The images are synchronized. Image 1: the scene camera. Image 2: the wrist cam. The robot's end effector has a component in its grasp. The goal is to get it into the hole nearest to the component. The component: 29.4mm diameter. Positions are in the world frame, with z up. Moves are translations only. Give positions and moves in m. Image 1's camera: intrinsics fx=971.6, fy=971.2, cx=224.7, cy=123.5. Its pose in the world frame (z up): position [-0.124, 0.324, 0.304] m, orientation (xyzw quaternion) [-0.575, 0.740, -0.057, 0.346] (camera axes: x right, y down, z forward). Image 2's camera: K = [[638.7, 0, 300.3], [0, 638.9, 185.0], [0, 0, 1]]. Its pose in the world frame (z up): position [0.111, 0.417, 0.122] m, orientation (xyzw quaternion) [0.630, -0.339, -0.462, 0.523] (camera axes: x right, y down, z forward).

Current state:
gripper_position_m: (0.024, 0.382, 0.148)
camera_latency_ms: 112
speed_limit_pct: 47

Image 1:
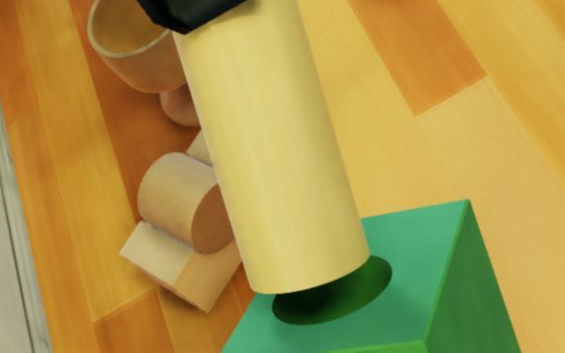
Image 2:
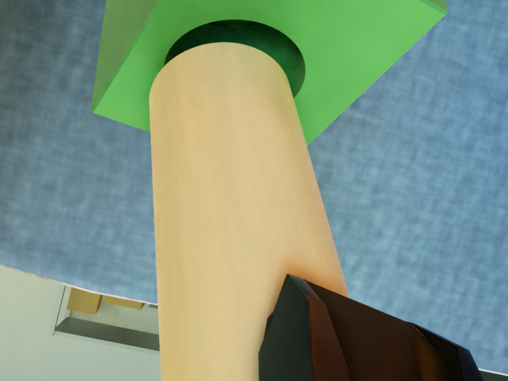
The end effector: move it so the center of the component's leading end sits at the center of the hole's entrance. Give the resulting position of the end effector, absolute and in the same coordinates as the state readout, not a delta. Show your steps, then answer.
Now at (0.024, 0.382, 0.148)
Move by (-0.003, -0.002, -0.007)
x: 0.024 - 0.003 = 0.021
y: 0.382 - 0.002 = 0.380
z: 0.148 - 0.007 = 0.141
Answer: (0.021, 0.380, 0.141)
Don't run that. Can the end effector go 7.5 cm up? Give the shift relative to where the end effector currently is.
(0.000, 0.000, 0.075)
